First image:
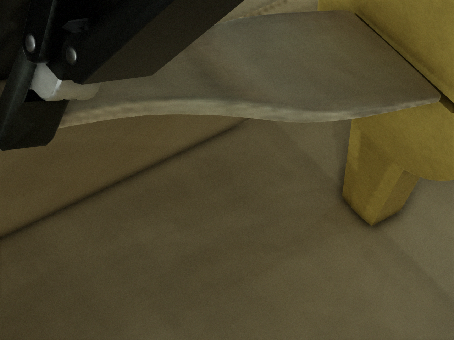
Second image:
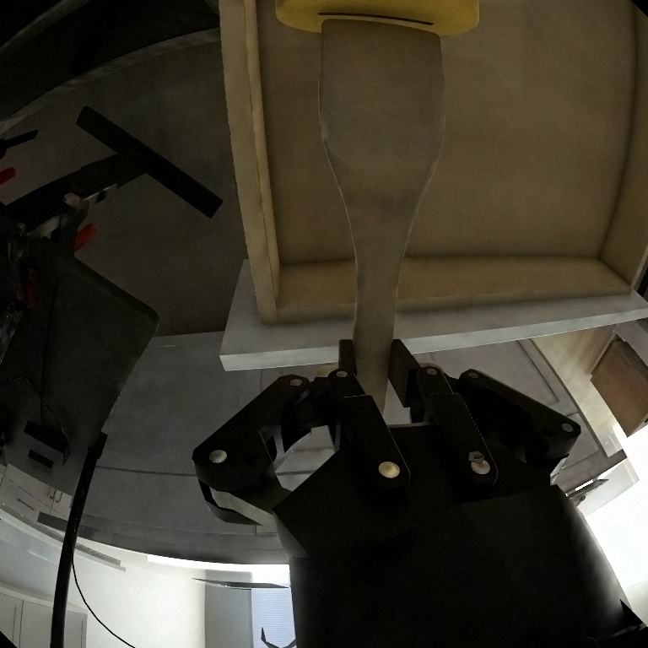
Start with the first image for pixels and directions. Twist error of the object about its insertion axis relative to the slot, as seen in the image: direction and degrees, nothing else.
counterclockwise 3°
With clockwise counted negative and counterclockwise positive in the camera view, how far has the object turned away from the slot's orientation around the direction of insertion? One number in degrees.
+3°
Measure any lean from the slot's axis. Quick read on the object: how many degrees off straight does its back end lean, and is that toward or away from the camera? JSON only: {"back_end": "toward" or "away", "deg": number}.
{"back_end": "toward", "deg": 11}
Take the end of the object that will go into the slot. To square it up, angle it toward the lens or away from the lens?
Toward the lens
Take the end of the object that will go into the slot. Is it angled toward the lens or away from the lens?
Away from the lens
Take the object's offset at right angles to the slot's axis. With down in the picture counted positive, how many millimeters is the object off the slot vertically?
-3.9 mm
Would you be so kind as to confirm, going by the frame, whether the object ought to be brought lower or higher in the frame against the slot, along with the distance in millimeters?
Lower, 3.9 mm
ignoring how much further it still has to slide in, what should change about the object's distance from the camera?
make it farther
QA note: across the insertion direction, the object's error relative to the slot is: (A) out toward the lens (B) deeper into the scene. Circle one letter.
A
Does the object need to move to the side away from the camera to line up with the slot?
Yes
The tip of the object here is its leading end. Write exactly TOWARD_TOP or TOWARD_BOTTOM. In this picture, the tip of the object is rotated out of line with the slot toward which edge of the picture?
TOWARD_BOTTOM
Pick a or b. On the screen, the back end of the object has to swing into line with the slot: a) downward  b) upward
a
